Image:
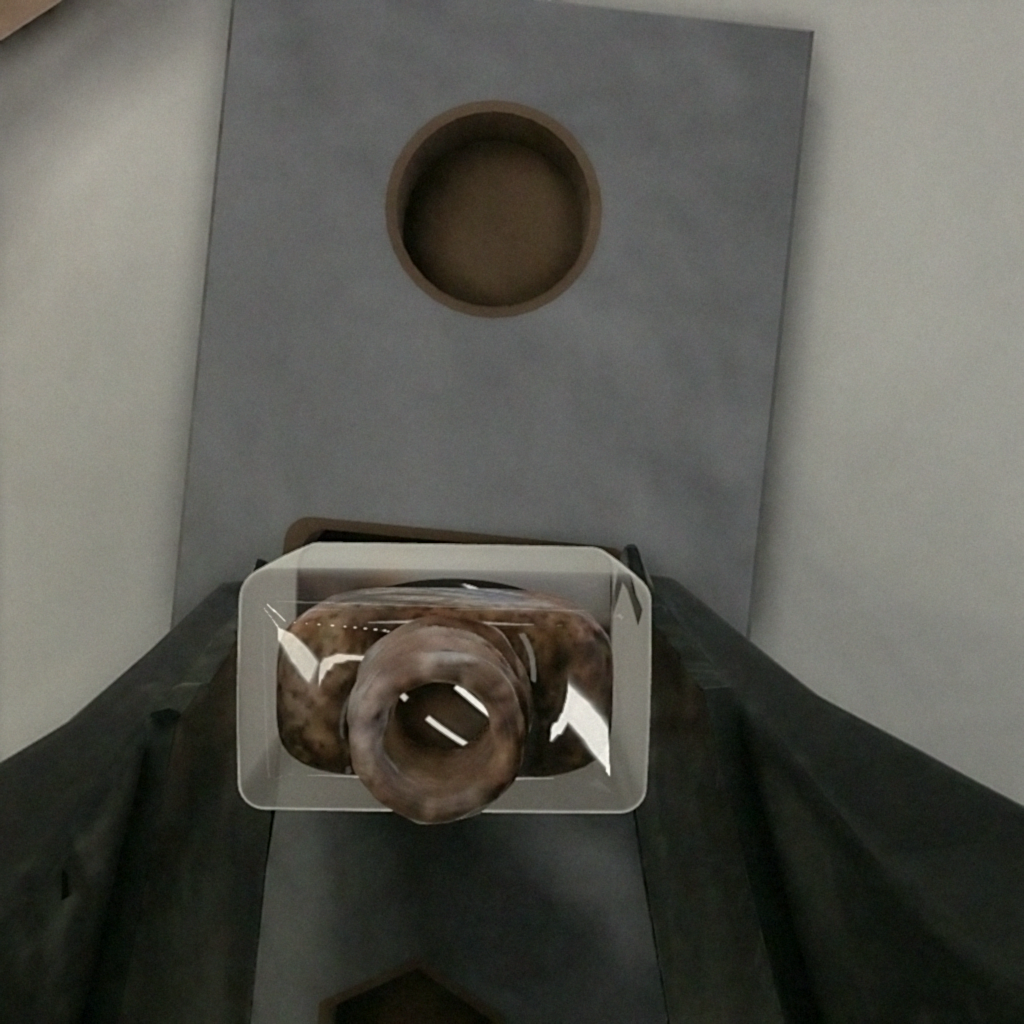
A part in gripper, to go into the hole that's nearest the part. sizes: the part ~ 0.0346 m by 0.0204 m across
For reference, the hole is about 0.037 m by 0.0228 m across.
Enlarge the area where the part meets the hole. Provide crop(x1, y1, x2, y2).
crop(140, 300, 710, 870)
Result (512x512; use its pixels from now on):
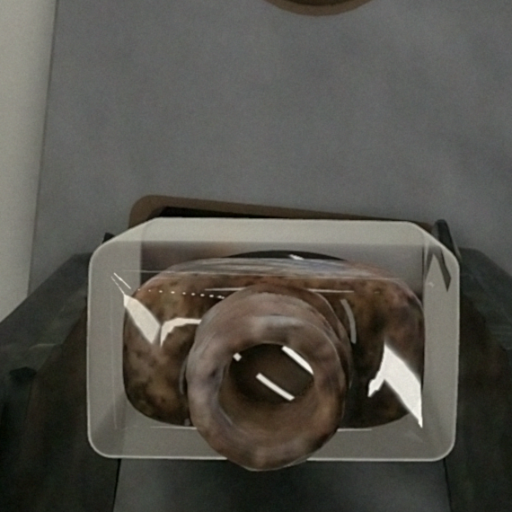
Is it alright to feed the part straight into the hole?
No. Twist the part 5° clockwise, as seen from its tail end. Shift the part 1.6 mm toward the bottom of the picture. Then guide it straight in.
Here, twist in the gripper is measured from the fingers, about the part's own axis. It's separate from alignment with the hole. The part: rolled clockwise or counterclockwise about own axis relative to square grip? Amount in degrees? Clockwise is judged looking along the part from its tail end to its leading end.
2° clockwise
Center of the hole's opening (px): x=278, y=304
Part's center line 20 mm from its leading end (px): x=277, y=331
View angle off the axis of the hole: 8°
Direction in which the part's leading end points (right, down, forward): [-0.02, -0.05, 1.00]
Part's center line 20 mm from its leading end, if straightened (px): x=277, y=325
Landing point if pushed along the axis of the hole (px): x=284, y=292
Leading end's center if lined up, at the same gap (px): x=276, y=313
